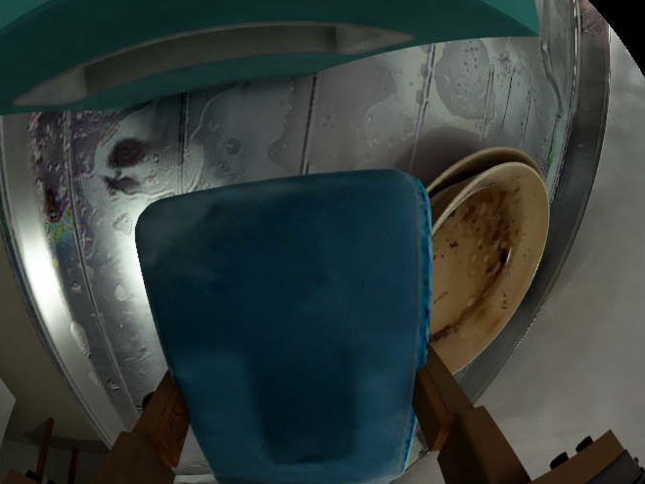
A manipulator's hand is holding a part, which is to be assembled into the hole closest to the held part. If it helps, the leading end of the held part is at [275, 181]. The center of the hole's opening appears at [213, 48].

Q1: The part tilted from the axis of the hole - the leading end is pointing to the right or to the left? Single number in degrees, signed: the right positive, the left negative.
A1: +1.1

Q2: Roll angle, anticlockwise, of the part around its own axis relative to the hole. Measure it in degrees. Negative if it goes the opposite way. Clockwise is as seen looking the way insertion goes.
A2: +15.0

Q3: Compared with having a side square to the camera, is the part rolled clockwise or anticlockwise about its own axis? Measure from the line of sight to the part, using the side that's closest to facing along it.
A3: anticlockwise

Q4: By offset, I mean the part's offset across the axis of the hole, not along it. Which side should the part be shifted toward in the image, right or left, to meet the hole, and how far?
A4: Left, 10 mm

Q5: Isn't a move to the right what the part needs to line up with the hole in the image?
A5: No

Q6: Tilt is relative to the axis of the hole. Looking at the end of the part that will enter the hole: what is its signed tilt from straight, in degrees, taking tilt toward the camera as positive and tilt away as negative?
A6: -19.2°

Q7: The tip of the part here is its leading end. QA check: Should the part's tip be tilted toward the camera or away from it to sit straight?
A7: The tip should be tilted 19.2° toward the camera.

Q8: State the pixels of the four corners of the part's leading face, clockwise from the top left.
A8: [139, 202], [414, 166], [383, 175], [178, 201]

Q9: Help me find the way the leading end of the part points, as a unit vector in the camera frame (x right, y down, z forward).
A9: [-0.12, -0.96, -0.26]

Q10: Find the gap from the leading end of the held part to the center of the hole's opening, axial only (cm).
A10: 3.7

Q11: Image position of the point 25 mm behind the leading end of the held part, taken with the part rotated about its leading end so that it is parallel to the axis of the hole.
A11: [285, 264]

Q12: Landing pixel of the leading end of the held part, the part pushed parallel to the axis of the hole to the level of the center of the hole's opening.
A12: [258, 40]
